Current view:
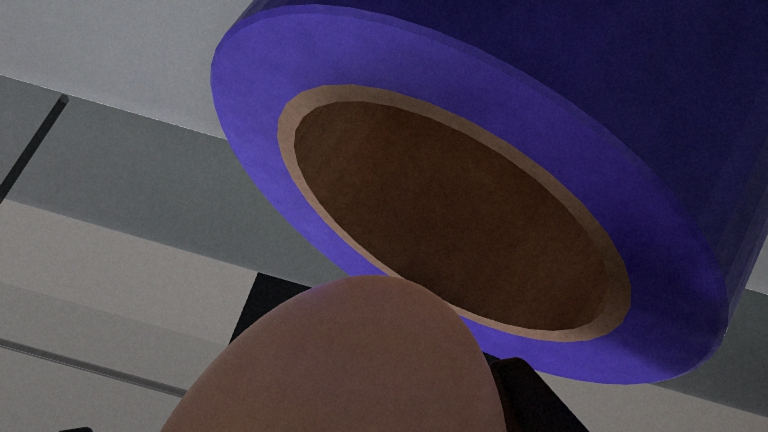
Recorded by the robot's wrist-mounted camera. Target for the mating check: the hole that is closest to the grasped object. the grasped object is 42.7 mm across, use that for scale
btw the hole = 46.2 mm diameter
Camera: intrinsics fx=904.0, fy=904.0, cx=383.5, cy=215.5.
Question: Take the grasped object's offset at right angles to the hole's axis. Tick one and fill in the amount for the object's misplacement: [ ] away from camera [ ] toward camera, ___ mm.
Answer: Away from camera, 1 mm
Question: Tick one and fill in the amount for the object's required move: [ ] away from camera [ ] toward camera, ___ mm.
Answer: Toward camera, 1 mm
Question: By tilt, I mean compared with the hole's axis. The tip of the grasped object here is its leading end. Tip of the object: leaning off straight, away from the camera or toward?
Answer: Toward
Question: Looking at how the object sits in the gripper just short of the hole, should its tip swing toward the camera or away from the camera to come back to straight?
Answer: Its tip should swing 3° away from the camera.
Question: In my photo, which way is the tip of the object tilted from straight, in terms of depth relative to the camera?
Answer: Toward the camera
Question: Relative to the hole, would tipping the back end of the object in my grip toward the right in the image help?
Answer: No
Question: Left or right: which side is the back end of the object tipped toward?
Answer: Right
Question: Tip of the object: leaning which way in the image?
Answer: Left
